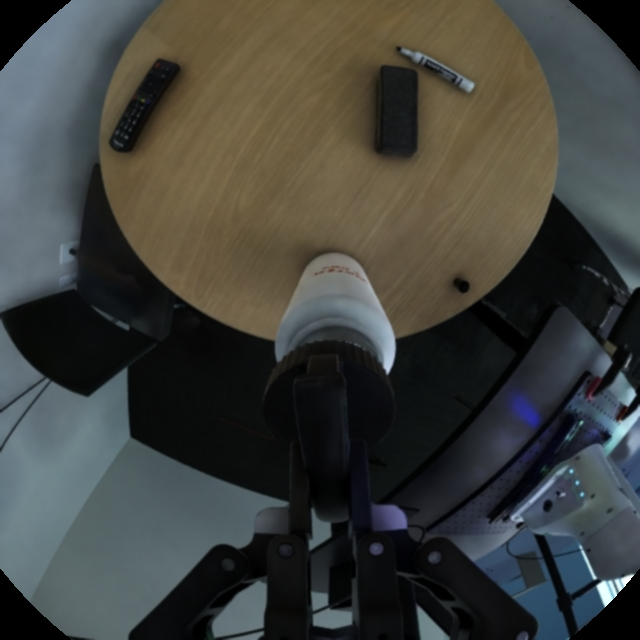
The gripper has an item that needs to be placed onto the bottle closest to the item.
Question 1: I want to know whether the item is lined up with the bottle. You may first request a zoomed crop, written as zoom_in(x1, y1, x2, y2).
zoom_in(190, 270, 480, 560)
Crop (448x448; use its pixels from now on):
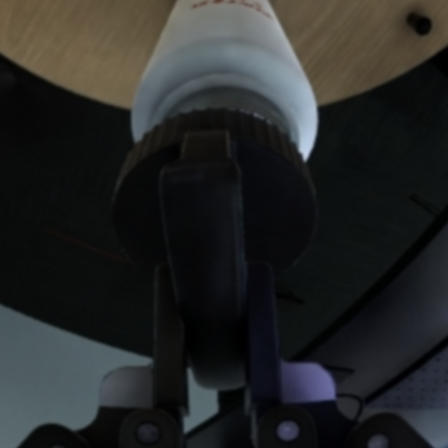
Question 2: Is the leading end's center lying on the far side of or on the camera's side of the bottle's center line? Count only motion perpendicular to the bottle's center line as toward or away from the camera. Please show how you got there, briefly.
Leading end at (215, 191), bottle at (225, 169)
Gap along the axis ≈ 19.6 mm
Pushed straight on, it lands at (215, 162)
Its miss has a component of 7.4 px towards the camera
Scale that way ≈ 2.03 px/mm
Offset = 7.4 / 2.03 = 3.6 mm
Answer: camera's side
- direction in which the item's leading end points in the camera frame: [0.03, -0.36, 0.93]
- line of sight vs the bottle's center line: 34°
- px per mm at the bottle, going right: 2.5
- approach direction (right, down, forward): [0.04, -0.38, 0.93]
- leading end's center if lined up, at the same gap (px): (225, 199)
